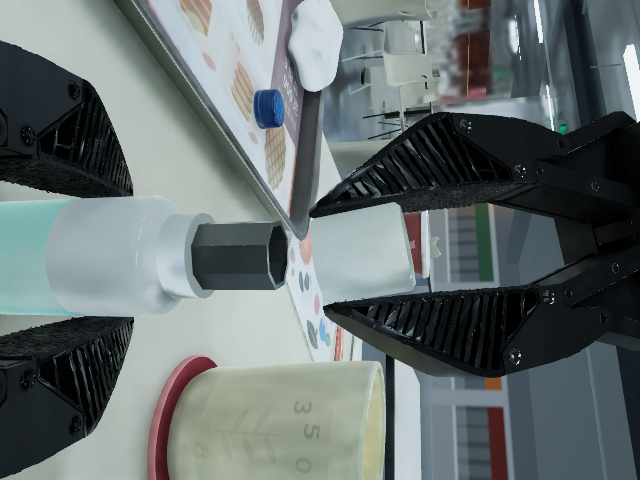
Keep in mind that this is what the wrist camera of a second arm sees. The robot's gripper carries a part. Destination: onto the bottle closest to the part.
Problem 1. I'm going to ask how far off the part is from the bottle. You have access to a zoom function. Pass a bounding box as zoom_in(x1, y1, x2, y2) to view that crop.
zoom_in(230, 150, 450, 370)
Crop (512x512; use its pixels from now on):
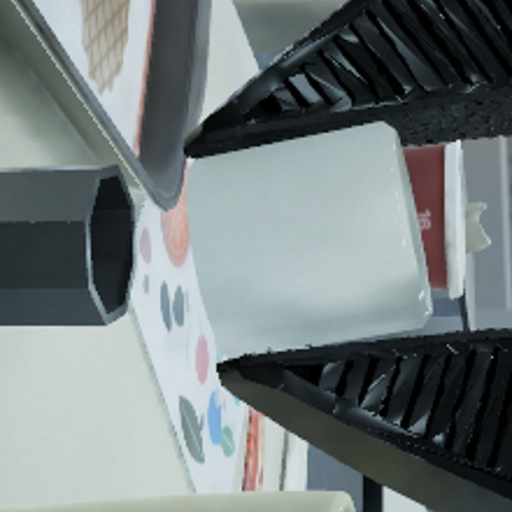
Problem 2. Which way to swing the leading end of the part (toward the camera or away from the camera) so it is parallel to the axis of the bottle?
away
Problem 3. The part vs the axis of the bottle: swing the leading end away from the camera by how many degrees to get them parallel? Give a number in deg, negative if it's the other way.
+2
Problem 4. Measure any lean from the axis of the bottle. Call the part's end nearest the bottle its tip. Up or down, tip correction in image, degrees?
Up 10°
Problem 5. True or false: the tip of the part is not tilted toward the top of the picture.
True
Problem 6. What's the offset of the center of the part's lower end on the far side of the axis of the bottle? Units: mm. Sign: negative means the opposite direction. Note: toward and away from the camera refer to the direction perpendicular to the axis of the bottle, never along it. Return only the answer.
+6.0
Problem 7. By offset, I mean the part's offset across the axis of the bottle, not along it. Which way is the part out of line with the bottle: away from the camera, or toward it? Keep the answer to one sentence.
It is out of line away from the camera.
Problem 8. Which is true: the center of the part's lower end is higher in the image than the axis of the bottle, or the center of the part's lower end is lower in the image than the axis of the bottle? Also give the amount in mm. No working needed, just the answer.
lower, 2.1 mm
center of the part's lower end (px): [216, 258]
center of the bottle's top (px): [112, 244]
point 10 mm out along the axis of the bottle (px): [186, 243]
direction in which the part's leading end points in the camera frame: [-0.96, 0.19, 0.21]
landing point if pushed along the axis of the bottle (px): [126, 259]
